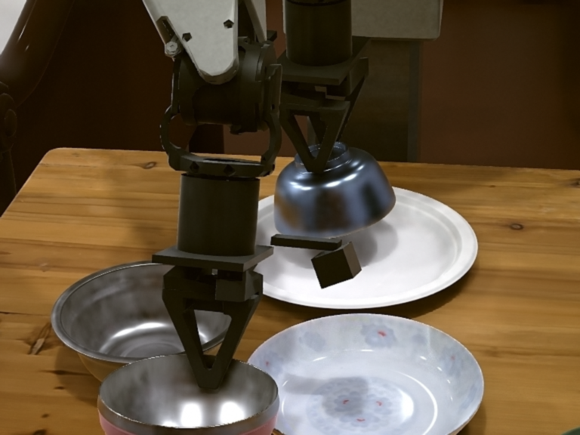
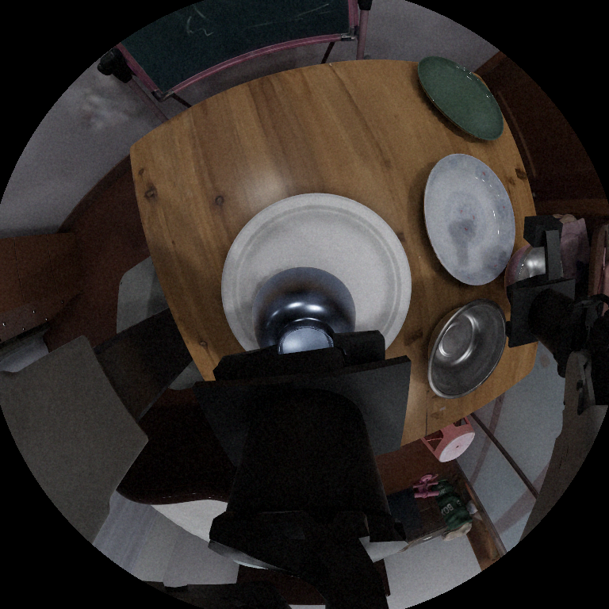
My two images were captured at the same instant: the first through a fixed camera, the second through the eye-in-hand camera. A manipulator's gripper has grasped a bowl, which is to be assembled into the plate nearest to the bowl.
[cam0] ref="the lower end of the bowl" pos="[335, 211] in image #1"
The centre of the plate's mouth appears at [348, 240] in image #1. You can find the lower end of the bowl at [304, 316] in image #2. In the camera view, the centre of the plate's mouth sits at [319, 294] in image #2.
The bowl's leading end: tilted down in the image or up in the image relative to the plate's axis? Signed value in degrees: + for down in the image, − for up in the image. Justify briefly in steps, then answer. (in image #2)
Leading end at [304, 316]
50 mm back along its center line: [305, 343]
If it were straight, that would be at [303, 333]
The difference has a component of 10.7 px down in the image
At about 1.03 px/mm, that's 10.7 / 1.03 = 10.4 mm
Its tail end leans asin(10.4 / 50) = 12° that way, so its leading end points up in the image
So: -12
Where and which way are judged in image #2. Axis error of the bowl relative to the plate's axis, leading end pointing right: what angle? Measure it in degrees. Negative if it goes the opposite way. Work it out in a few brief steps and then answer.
Leading end at [304, 316]
50 mm back along its center line: [305, 343]
If it were straight, that would be at [303, 333]
The difference has a component of 2.0 px right
At about 1.12 px/mm, that's 2.0 / 1.12 = 1.8 mm
Its tail end leans asin(1.8 / 50) = 2° that way, so its leading end points left
So: -2
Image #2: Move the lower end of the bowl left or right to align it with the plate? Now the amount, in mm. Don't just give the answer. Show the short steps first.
Leading end at [304, 316], plate at [319, 294]
Gap along the axis ≈ 16.8 mm
Pushed straight in, it lands at [304, 312]
Its miss has a component of 14.9 px left
Scale that way ≈ 0.86 px/mm
Offset = 14.9 / 0.86 = 17.3 mm
So: 17.3 mm right
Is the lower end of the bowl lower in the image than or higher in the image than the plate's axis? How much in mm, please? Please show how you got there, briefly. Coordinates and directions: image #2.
Leading end at [304, 316], plate at [319, 294]
Gap along the axis ≈ 16.8 mm
Pushed straight in, it lands at [304, 312]
Its miss has a component of 17.6 px down in the image
Scale that way ≈ 0.84 px/mm
Offset = 17.6 / 0.84 = 21.0 mm
So: 21.0 mm lower
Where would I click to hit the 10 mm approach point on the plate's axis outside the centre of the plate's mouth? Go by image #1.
[348, 231]
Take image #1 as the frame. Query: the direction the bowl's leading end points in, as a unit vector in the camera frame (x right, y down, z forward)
[0.22, 0.89, 0.40]
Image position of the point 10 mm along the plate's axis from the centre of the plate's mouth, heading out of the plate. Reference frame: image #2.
[319, 296]
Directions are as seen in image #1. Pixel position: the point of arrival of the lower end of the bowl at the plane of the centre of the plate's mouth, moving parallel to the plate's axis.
[335, 227]
